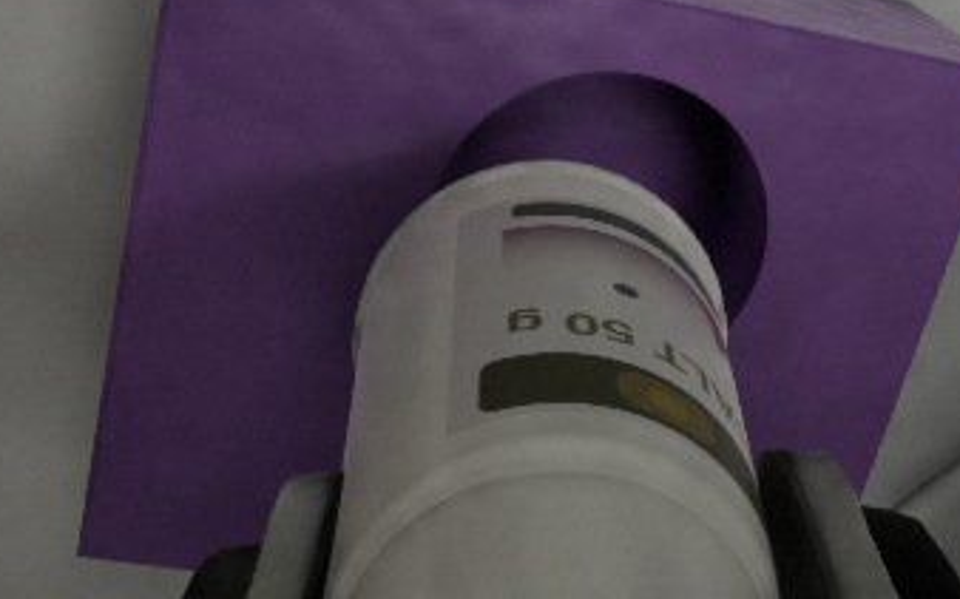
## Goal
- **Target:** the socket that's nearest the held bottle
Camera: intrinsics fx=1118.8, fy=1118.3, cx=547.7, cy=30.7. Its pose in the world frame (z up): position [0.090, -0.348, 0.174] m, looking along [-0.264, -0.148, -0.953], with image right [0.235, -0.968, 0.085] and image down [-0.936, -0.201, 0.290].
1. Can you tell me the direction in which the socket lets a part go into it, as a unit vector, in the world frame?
[0.00, 0.00, -1.00]
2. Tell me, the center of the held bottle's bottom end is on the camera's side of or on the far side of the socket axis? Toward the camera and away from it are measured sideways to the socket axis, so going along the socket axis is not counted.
far side
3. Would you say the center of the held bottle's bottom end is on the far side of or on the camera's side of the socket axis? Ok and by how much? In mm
3 mm to the far side
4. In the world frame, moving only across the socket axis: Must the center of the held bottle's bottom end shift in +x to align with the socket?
yes
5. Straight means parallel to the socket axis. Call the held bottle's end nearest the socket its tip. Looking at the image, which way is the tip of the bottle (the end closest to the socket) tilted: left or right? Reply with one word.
right
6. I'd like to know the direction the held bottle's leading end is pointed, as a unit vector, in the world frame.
[-0.07, -0.09, -0.99]
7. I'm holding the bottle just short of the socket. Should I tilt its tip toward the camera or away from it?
Toward the camera.
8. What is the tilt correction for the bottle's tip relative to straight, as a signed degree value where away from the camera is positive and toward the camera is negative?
-6°
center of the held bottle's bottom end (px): (540,338)
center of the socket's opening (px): (597,241)
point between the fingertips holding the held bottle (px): (564,533)
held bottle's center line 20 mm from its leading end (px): (542,428)
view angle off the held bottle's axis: 27 degrees
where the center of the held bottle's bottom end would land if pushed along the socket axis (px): (531,276)
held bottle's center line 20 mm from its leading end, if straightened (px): (555,442)
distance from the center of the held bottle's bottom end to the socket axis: 10 mm
